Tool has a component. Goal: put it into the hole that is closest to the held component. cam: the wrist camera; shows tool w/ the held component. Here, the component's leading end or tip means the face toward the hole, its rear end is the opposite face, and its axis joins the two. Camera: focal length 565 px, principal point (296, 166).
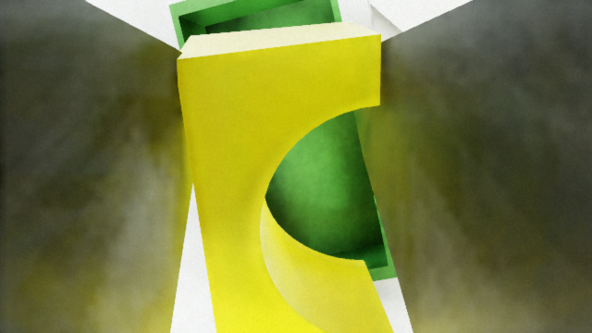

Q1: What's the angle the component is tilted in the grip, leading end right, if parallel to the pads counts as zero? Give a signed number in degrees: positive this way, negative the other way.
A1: 0
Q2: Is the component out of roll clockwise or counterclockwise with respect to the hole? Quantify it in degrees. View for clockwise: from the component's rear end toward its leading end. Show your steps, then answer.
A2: Across its leading end, its midline runs from (212, 185) to (358, 171)
Matched to the hole, that would run from (214, 195) to (356, 161)
So it's rolled about 8° clockwise
=> clockwise, 8 degrees
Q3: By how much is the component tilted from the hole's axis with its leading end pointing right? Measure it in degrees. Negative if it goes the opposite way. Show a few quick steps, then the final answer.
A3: Leading end at (285, 178)
30 mm back along its center line: (293, 236)
If it were straight, that would be at (254, 206)
The difference has a component of 37.7 px right
At about 6.23 px/mm, that's 37.7 / 6.23 = 6.1 mm
Its rear end leans asin(6.1 / 30) = 12° that way, so its leading end points left
=> -12
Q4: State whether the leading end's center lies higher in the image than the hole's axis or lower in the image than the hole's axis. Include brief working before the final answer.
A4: Leading end at (285, 178), hole at (283, 141)
Gap along the axis ≈ 8.6 mm
Pushed straight in, it lands at (292, 172)
Its miss has a component of 31.7 px down in the image
Scale that way ≈ 4.44 px/mm
Offset = 31.7 / 4.44 = 7.1 mm
=> lower
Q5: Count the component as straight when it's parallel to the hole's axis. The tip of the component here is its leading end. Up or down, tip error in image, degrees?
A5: Up 9°
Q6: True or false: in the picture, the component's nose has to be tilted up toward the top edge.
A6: False
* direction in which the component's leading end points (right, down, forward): [-0.06, -0.28, 0.96]
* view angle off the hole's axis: 11 degrees
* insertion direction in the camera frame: [0.15, -0.12, 0.98]
